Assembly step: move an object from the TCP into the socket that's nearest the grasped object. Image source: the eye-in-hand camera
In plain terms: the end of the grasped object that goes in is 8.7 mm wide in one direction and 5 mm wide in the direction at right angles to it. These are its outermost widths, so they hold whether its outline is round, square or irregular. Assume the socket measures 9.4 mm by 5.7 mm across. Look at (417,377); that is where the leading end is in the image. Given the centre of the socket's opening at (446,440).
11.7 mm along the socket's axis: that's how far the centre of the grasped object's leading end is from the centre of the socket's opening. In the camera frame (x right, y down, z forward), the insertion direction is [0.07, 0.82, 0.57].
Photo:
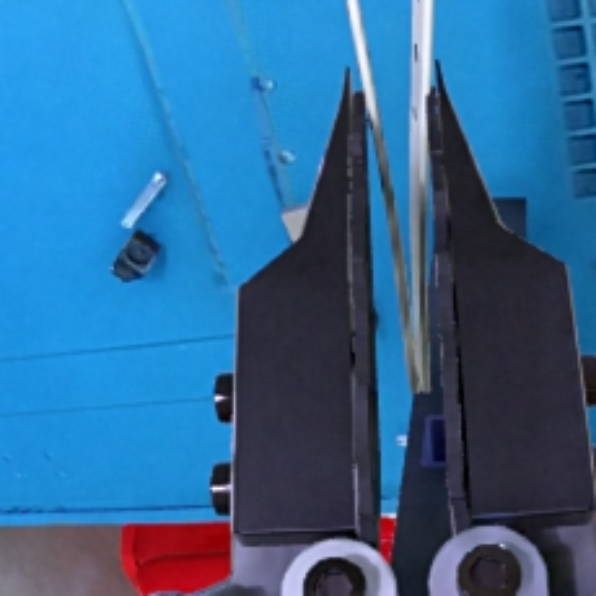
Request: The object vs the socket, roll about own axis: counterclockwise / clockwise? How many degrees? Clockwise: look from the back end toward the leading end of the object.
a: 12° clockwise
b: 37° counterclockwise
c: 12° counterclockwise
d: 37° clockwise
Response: c

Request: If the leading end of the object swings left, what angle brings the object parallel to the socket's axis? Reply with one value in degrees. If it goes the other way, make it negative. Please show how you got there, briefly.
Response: Leading end at (417,377)
50 mm back along its center line: (393,56)
If it were straight, that would be at (393,59)
The difference has a component of 0.1 px left
At about 8.22 px/mm, that's 0.1 / 8.22 = 0.0 mm
Its back end leans asin(0.0 / 50) = 0° that way
Answer: 0

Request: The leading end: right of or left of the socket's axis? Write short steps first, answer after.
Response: Leading end at (417,377), socket at (446,440)
Gap along the axis ≈ 11.7 mm
Pushed straight in, it lands at (422,435)
Its miss has a component of 23.4 px left
Scale that way ≈ 6.47 px/mm
Offset = 23.4 / 6.47 = 3.6 mm
Answer: left

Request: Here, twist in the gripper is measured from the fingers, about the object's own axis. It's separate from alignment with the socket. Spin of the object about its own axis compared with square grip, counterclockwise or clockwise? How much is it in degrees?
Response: counterclockwise, 6°

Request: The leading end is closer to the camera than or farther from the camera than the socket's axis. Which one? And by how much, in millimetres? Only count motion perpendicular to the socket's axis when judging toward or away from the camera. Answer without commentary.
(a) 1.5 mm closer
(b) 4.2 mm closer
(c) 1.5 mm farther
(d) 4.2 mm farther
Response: c

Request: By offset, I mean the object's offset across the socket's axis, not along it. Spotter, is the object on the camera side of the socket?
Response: No

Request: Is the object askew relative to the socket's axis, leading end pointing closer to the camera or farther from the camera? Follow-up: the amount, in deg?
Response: closer, 1°

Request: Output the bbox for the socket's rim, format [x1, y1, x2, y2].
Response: [425, 419, 466, 462]

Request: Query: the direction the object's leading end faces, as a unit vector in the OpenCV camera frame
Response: [0.07, 0.83, 0.56]

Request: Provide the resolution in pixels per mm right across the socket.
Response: 6.5
